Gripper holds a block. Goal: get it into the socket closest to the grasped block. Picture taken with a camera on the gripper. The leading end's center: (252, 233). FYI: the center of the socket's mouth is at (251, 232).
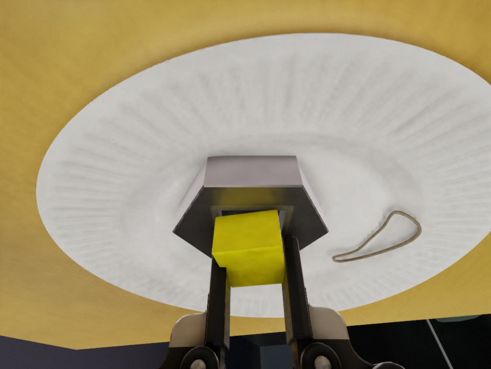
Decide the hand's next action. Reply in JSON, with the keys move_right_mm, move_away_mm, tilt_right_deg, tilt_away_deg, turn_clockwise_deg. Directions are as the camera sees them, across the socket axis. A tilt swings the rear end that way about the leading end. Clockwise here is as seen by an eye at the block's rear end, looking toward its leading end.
{"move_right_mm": -0.6, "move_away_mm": 2.2, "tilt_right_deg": 0, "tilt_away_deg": 2, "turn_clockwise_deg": 11}
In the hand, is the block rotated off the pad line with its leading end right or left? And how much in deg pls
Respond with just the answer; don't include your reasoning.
right, 0.3°
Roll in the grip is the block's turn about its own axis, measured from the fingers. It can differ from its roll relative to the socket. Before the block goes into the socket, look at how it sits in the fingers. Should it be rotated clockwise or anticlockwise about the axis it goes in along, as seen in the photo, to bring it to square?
It should be rotated clockwise.
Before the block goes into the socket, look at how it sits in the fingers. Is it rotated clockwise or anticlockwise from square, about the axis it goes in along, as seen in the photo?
It's rotated anticlockwise from square.
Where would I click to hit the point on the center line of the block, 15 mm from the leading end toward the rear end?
(253, 264)
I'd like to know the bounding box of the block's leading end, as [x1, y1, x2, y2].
[215, 208, 283, 253]
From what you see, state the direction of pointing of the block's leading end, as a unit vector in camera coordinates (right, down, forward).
[0.00, -0.70, 0.71]
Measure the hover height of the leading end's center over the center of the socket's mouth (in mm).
2 mm
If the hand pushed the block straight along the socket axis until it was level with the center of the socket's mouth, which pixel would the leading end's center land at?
(252, 230)
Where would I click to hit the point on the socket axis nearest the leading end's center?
(251, 236)
